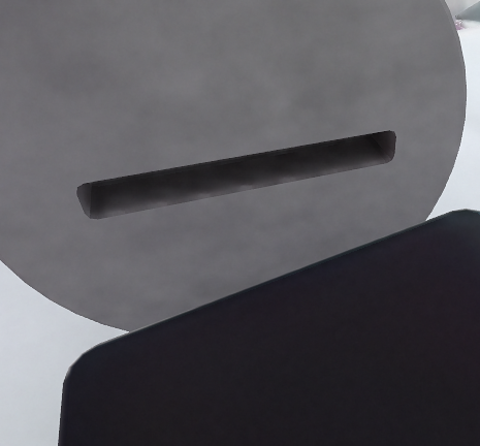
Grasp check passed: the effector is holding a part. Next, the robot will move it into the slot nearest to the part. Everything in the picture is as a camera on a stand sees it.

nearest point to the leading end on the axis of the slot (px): (300, 287)
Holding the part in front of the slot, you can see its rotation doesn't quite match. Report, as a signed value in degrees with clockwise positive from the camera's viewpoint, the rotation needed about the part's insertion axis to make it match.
+9 degrees
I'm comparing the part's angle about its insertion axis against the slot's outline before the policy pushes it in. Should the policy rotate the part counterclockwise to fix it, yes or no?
No.
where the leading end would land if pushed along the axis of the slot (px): (244, 169)
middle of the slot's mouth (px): (252, 172)
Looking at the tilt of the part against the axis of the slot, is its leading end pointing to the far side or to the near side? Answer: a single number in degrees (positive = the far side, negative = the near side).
0
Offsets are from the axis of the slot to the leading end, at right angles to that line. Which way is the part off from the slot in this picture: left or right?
left
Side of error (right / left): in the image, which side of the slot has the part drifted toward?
Left
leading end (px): (290, 284)
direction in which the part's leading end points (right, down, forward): [-0.35, -0.59, 0.73]
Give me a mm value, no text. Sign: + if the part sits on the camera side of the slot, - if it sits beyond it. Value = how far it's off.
1
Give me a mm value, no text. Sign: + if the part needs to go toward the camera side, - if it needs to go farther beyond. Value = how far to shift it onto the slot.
-1
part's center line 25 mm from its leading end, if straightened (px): (342, 414)
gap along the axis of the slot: 39 mm
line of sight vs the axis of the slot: 33 degrees
